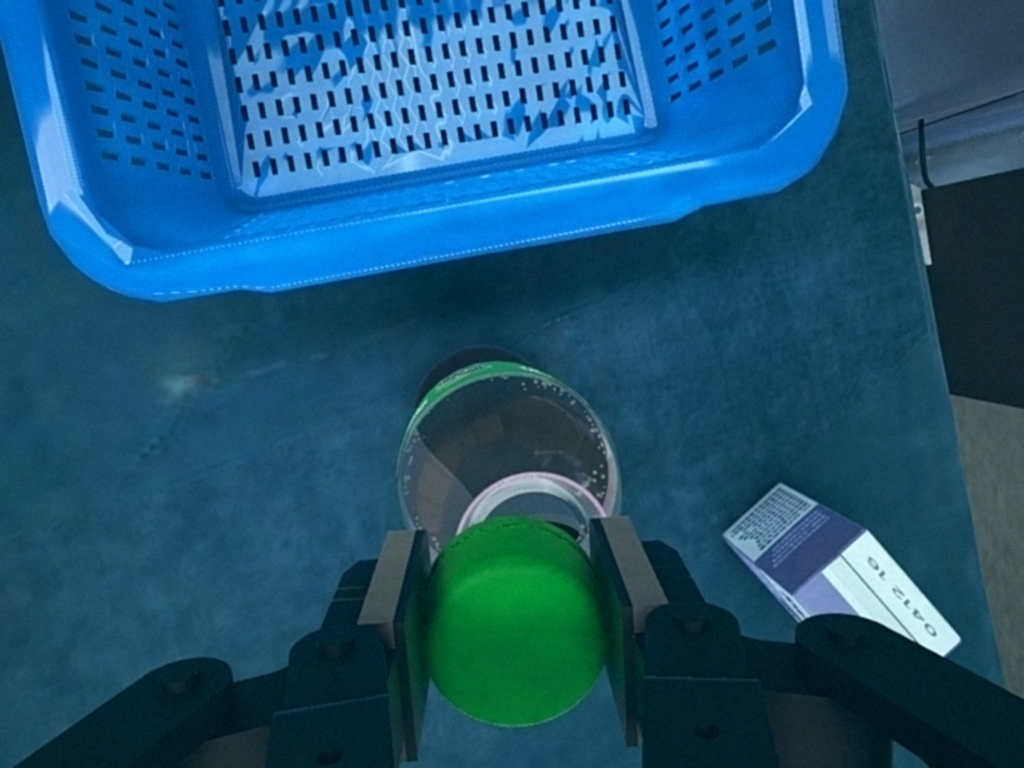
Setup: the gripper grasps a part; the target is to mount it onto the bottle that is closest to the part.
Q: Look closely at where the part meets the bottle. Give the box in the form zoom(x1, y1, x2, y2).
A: zoom(320, 410, 660, 750)
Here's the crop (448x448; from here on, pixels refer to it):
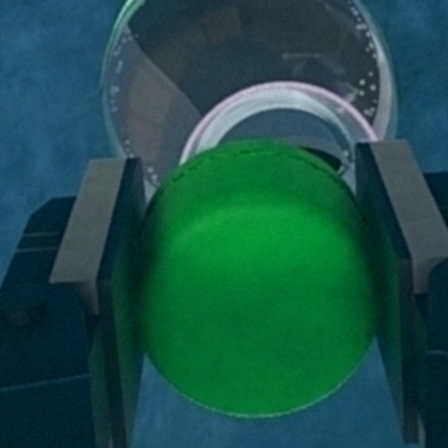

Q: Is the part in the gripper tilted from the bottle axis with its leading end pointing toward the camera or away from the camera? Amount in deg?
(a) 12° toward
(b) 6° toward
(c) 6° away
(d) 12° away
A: b

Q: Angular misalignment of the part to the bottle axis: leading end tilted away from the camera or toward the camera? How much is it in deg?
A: Toward, 6°

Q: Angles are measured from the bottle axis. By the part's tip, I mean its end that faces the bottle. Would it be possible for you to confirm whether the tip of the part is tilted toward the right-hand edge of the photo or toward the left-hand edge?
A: It is tilted toward the right-hand edge.

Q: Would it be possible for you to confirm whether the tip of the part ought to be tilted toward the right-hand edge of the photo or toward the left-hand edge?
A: It ought to be tilted toward the left-hand edge.

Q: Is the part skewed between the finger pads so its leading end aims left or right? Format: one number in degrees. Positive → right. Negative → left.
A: -1

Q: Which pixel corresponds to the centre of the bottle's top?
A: (295, 221)

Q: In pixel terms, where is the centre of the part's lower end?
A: (253, 247)

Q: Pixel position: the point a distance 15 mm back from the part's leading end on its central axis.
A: (257, 305)

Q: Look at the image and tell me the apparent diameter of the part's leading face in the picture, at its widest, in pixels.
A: 230 px

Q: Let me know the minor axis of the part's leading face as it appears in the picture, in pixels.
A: 210 px

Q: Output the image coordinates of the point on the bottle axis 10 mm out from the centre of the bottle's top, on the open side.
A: (305, 246)

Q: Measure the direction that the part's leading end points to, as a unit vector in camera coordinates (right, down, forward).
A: [-0.03, -0.22, 0.97]

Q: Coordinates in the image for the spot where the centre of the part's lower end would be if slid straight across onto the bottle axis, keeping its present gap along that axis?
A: (304, 243)

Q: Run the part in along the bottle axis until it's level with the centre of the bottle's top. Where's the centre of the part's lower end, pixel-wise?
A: (247, 224)

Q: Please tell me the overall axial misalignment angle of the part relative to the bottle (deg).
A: 7°
